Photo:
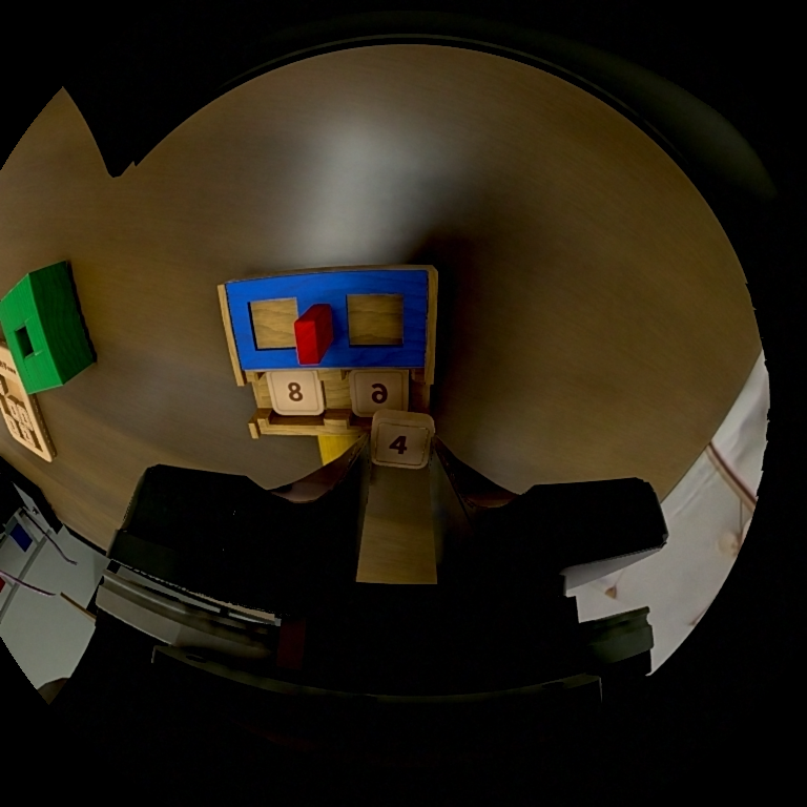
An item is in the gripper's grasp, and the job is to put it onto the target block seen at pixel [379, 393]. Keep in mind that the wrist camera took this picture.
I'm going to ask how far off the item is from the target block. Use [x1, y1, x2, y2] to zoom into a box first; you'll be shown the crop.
[310, 360, 470, 520]
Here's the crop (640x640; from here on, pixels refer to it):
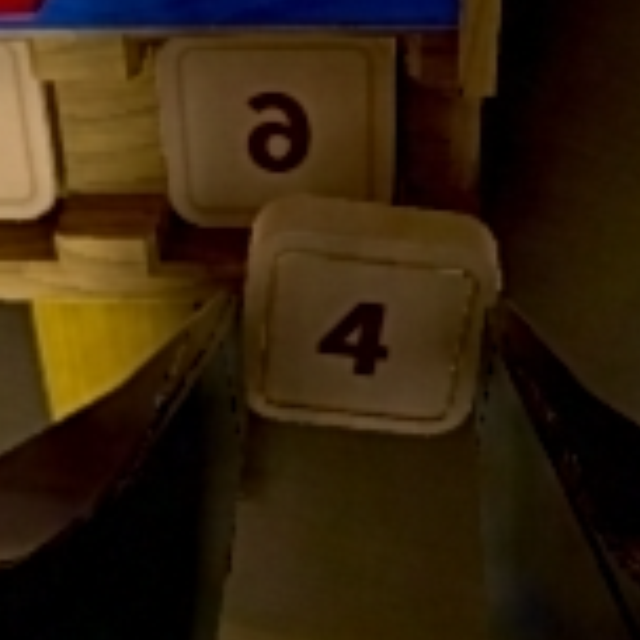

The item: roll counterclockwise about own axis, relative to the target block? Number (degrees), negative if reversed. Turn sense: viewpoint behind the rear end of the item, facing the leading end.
-7.7

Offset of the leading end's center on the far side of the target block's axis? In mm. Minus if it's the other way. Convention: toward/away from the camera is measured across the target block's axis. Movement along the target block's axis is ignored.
16.4

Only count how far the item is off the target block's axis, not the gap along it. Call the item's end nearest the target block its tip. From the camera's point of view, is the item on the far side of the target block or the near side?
The far side

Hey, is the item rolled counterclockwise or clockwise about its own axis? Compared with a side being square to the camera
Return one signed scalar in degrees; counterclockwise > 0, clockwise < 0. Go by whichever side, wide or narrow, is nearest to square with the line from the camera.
-6.1

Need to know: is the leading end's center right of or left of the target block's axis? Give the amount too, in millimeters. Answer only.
Right, 11.7 mm

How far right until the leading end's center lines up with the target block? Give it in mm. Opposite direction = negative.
-11.7

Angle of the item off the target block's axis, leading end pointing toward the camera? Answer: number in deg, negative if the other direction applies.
0.1

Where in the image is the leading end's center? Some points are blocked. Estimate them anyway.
[365, 300]

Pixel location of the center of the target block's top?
[276, 131]

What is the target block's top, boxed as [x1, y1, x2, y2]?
[148, 22, 397, 231]

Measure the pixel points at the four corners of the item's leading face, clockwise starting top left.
[257, 186], [503, 215], [461, 400], [239, 376]

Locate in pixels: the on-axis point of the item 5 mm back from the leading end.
[364, 326]

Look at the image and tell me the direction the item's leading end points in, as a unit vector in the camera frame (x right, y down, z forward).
[0.01, -0.52, 0.86]

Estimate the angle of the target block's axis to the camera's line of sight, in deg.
29.5°

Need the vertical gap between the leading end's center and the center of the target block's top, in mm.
10.1 mm

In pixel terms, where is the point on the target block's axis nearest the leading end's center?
[271, 176]

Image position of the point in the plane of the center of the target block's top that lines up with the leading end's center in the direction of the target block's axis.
[365, 252]
